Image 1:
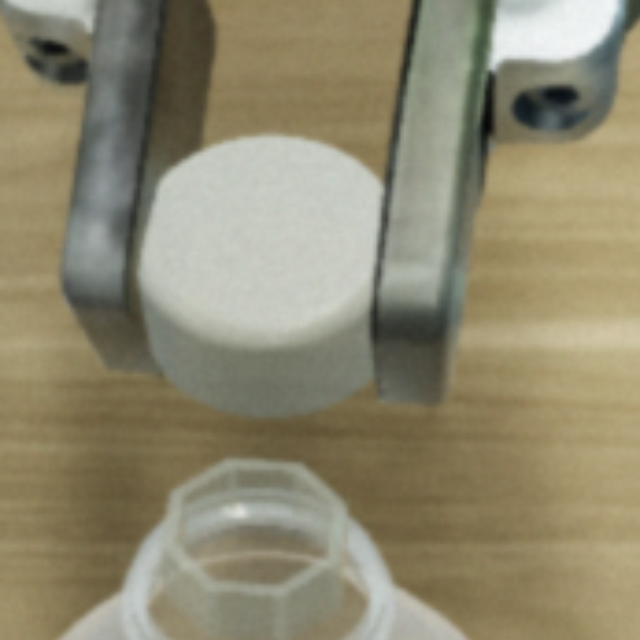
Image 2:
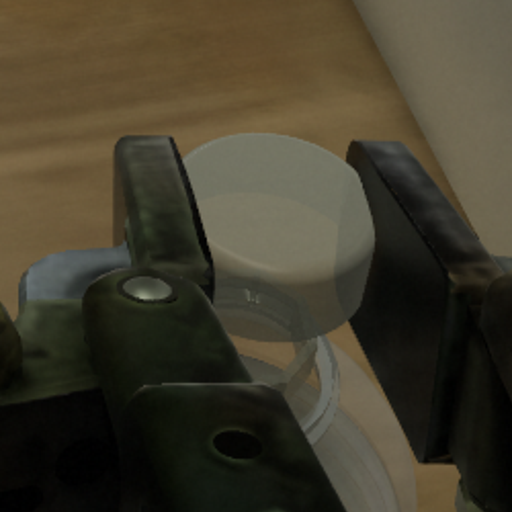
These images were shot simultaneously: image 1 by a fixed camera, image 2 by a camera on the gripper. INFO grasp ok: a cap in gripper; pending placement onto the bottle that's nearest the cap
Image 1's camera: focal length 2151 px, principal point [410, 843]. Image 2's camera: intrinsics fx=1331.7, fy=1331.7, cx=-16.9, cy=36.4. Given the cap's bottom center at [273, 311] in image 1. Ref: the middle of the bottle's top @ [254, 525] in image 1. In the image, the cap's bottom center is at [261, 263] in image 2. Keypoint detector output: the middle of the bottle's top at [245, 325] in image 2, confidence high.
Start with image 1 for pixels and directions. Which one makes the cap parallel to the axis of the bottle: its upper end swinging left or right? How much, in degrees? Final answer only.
right, 4°
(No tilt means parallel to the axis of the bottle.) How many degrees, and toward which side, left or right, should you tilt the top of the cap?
4 degrees, right
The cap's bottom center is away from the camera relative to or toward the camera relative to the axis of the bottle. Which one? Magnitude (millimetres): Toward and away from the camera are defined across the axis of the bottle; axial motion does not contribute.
away, 6 mm
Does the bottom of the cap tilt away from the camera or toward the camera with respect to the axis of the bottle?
away
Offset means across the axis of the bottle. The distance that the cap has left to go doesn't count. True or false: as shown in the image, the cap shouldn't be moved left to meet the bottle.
False
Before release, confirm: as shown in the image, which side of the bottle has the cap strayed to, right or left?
Right
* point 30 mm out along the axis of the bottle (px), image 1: [247, 304]
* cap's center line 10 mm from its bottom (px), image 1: [266, 241]
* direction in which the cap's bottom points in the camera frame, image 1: [0.02, 0.43, 0.90]
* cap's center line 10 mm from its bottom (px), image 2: [271, 203]
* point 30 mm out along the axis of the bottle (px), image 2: [270, 191]
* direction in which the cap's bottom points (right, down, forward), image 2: [0.00, 0.80, 0.59]
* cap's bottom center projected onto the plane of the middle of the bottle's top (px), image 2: [241, 365]
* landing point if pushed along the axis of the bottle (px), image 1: [277, 483]
